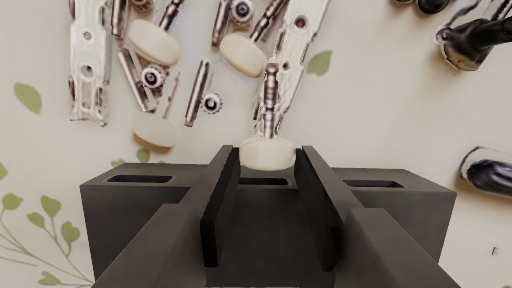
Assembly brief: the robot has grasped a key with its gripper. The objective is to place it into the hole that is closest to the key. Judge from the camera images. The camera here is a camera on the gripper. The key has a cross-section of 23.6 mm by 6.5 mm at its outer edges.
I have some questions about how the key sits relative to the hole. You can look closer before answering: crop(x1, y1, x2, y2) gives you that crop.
crop(190, 40, 380, 230)
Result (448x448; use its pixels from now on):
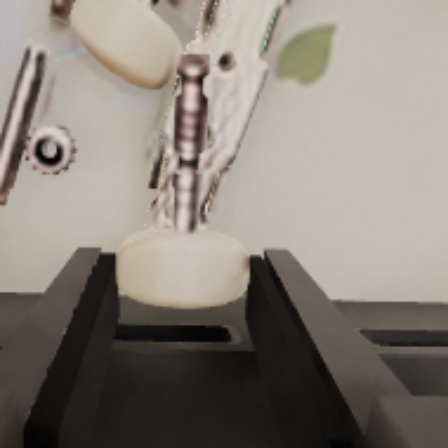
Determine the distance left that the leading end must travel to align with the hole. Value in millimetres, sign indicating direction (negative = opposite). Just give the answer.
3.0
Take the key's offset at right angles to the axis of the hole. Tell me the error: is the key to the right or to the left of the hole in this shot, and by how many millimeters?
To the right, 3.0 millimeters
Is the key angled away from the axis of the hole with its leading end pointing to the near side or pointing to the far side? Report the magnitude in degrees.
6.5° to the far side
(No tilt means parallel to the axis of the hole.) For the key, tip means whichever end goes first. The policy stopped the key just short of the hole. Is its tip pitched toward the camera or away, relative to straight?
Its tip is pitched away from the camera.
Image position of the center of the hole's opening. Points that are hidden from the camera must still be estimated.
(162, 332)
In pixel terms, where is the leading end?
(180, 303)
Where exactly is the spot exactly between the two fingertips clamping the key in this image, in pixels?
(181, 284)
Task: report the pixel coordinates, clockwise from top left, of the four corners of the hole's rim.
(96, 323), (226, 326), (234, 343), (92, 340)
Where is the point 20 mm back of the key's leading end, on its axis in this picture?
(185, 194)
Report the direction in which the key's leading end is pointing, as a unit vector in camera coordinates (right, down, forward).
[-0.02, 0.95, 0.32]
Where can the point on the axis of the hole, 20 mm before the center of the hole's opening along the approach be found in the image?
(167, 226)
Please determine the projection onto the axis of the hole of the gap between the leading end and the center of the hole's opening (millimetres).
6.1
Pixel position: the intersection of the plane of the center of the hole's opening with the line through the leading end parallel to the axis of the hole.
(179, 334)
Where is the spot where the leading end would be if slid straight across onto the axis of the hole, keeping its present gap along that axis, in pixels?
(164, 301)
